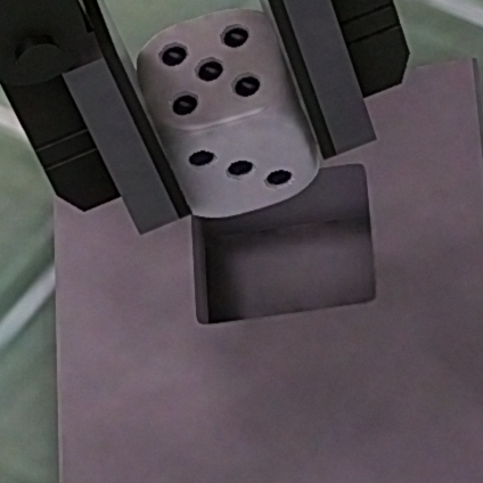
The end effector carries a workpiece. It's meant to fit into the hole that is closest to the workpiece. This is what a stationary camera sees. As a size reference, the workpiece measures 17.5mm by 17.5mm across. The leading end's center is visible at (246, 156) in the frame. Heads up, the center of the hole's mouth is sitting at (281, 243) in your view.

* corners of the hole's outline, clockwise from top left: (189, 186), (365, 161), (377, 301), (196, 326)
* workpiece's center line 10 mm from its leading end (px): (225, 107)
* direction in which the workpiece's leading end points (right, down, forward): [0.29, 0.58, 0.76]
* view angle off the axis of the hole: 39.8 degrees
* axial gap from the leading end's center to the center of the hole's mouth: 22.3 mm
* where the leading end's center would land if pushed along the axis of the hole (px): (276, 270)
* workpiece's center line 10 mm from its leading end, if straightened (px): (231, 102)

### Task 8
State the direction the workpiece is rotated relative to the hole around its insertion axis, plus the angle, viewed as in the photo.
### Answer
counterclockwise, 7.0°

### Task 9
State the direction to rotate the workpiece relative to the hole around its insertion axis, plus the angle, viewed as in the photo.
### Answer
clockwise, 7.0°

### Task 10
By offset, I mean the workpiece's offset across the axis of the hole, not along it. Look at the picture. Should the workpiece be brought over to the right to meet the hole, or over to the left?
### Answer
right

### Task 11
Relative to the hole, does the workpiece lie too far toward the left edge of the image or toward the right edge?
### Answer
It lies too far toward the left edge.

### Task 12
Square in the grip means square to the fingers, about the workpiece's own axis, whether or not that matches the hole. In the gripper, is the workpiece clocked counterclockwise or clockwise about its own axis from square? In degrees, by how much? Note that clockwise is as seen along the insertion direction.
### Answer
7.1 degrees clockwise

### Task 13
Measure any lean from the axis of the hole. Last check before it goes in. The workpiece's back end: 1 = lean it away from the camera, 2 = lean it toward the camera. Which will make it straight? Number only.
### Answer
1

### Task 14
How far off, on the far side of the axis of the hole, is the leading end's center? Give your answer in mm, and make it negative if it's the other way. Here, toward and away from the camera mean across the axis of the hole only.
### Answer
-4.1

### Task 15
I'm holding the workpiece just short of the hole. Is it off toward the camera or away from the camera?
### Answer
It's off toward the camera.

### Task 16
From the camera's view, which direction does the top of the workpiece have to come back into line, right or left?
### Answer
Right

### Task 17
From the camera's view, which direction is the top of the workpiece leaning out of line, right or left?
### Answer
Left
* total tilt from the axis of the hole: 5.4 degrees
